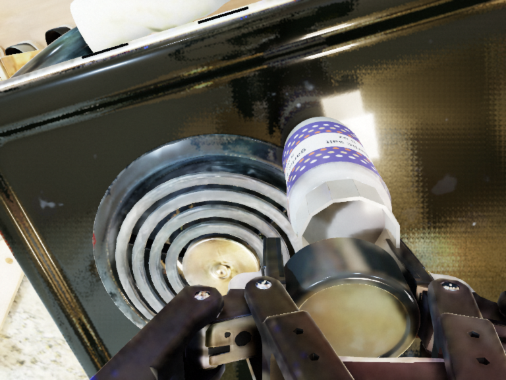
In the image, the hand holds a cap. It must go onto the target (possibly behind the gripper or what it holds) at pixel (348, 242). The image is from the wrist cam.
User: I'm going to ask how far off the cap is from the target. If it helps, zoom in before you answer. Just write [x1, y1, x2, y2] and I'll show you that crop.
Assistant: [230, 150, 460, 380]
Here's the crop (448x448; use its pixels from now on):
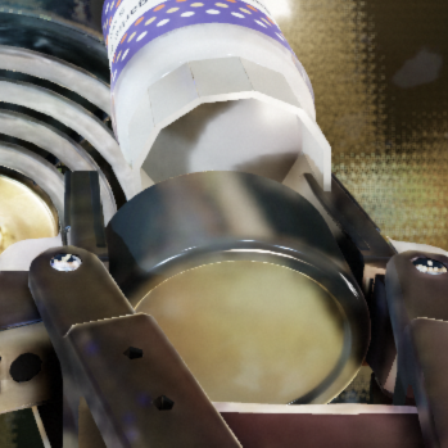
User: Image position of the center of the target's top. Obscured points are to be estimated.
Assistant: (231, 180)
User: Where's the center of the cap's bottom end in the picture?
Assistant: (211, 262)
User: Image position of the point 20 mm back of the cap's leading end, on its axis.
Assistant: (232, 343)
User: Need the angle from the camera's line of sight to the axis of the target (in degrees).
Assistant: 33°
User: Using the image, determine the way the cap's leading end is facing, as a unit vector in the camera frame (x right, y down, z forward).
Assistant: [0.02, -0.47, 0.88]
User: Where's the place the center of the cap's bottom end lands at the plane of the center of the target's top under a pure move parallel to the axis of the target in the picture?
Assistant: (203, 229)
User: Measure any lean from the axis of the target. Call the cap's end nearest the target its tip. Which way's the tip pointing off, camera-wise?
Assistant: Toward the camera.
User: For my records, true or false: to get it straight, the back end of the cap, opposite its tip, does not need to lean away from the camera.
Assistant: True
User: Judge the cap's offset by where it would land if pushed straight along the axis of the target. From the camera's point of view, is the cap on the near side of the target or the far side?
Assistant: The far side.
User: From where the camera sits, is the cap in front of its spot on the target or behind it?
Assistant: behind
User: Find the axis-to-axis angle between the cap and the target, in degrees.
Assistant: 4°
